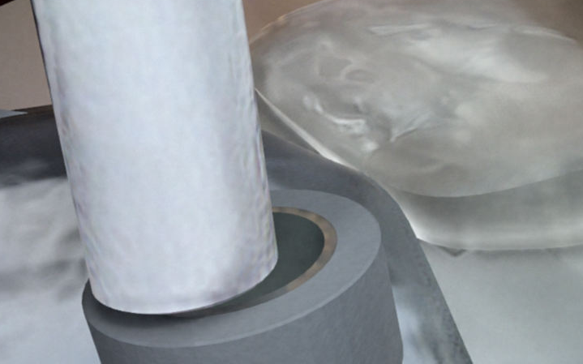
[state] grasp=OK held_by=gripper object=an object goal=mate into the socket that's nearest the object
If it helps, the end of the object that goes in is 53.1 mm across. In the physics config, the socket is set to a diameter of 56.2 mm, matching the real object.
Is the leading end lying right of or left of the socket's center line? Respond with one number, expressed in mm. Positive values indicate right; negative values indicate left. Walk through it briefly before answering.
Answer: Leading end at x=185, y=271, socket at x=230, y=256
Gap along the axis ≈ 3.1 mm
Pushed straight in, it lands at x=188, y=281
Its miss has a component of 47.1 px left
Scale that way ≈ 3.5 px/mm
Offset = 47.1 / 3.5 = 13.5 mm
Final answer: -13.5
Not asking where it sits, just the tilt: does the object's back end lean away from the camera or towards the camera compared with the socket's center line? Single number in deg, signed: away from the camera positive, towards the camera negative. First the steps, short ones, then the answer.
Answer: If it were straight, the object would be seen about 63° from end-on
It's seen about 66° from end-on
Its back end leans 66 - 63 = 3° away from the camera, so its leading end points towards the camera
Final answer: 3
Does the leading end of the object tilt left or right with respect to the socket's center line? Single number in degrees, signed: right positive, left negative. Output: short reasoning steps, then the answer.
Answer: Leading end at x=185, y=271
50 mm back along its center line: x=155, y=101
If it were straight, that would be at x=138, y=107
The difference has a component of 18.3 px right
At about 3.84 px/mm, that's 18.3 / 3.84 = 4.8 mm
Its back end leans asin(4.8 / 50) = 6° that way, so its leading end points left
Final answer: -6
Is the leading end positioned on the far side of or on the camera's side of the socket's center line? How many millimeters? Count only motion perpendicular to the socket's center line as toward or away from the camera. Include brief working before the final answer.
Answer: Leading end at x=185, y=271, socket at x=230, y=256
Gap along the axis ≈ 3.1 mm
Pushed straight in, it lands at x=188, y=281
Its miss has a component of 12.0 px towards the camera
Scale that way ≈ 1.58 px/mm
Offset = 12.0 / 1.58 = 7.6 mm
Final answer: 7.6 mm to the camera's side
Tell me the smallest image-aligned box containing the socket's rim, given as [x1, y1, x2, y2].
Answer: [137, 211, 324, 309]
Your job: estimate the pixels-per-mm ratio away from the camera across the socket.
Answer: 1.5
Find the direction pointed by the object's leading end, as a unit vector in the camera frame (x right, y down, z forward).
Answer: [0.12, 0.94, 0.33]
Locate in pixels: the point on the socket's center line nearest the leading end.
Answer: x=228, y=247
